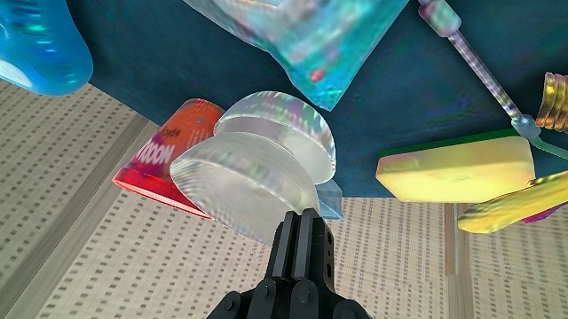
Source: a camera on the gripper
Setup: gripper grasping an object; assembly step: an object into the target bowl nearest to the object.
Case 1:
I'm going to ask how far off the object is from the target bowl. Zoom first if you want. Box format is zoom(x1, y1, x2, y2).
zoom(130, 40, 370, 280)
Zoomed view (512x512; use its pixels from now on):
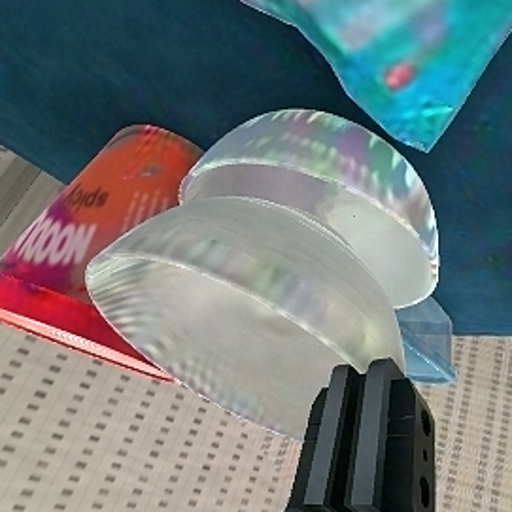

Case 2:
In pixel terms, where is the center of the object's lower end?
(302, 255)

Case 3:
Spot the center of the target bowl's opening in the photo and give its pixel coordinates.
(304, 250)

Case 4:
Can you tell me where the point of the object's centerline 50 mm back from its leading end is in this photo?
(242, 354)

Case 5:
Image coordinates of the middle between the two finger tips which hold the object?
(373, 401)

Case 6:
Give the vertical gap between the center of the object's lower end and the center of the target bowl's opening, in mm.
7.3 mm

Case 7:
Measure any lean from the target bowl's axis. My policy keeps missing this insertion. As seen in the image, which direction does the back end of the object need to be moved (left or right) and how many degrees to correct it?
Right, 9 degrees

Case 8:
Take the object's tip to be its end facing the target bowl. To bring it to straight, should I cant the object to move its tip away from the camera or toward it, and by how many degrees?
Tip toward the camera, 11°

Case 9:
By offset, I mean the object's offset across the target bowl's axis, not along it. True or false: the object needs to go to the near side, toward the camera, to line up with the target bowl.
False

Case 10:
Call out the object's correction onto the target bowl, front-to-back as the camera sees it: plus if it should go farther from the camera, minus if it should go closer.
+10.9 mm
